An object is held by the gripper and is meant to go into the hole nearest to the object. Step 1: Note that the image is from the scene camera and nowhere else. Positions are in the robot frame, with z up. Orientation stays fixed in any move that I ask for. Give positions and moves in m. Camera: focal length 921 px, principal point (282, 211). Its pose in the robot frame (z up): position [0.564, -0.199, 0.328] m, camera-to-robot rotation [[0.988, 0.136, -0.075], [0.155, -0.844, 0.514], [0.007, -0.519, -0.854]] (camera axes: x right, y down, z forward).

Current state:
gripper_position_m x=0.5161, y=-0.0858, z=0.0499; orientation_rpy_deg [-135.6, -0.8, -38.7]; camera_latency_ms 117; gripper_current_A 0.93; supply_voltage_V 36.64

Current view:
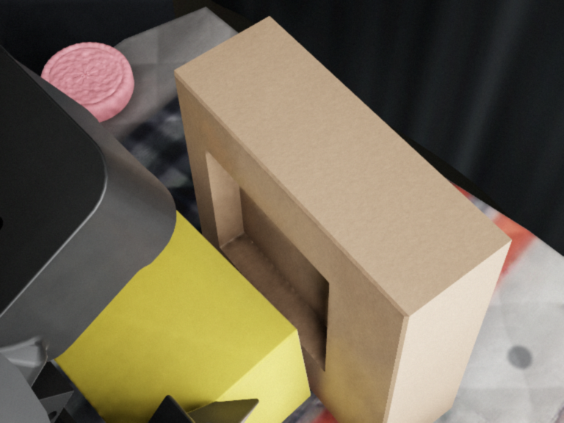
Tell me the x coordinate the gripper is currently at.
0.5161
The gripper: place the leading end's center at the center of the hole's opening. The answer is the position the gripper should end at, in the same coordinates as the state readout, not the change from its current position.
x=0.5225, y=-0.0813, z=0.0725
